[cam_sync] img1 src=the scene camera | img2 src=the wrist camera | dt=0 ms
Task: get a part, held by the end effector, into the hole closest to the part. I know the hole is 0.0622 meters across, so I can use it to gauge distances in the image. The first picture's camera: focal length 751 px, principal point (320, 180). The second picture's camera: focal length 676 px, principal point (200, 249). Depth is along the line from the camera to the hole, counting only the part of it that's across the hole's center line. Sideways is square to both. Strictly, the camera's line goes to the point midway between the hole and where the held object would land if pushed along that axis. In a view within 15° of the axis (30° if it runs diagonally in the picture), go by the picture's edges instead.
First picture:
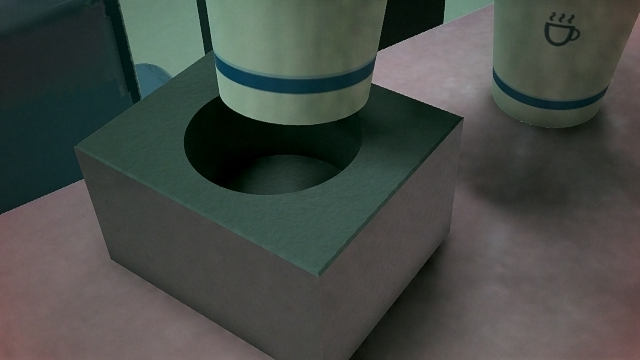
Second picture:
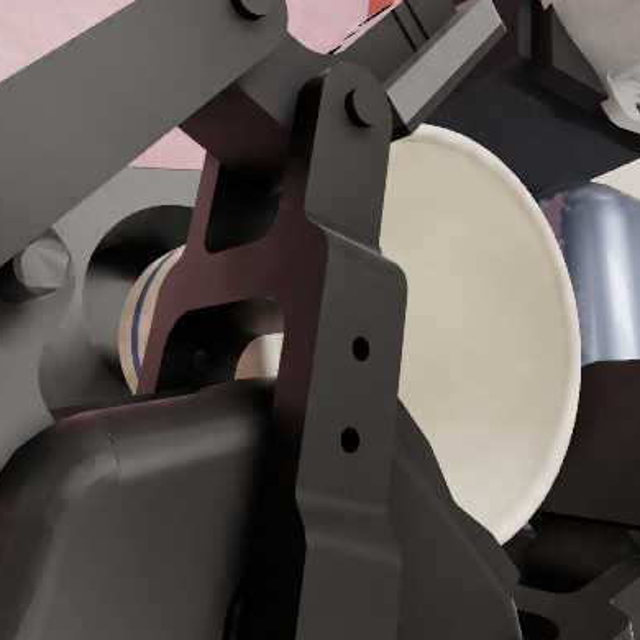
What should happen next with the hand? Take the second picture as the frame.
Tilt the part's rear end 11° up in the image, pivoting on its leading end. Move the part 11.3 mm up in the image and 5.1 mm away from the camera. Then guide it straight in.
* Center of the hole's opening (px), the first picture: (273, 132)
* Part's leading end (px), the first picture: (294, 90)
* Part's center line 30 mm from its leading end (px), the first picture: (296, 7)
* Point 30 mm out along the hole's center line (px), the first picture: (267, 59)
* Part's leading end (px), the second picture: (205, 338)
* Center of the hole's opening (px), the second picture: (186, 303)
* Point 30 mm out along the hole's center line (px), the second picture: (231, 275)
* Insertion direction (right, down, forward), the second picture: [-0.41, 0.31, 0.86]
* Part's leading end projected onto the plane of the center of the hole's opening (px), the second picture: (191, 345)
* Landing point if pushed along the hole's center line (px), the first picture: (295, 114)
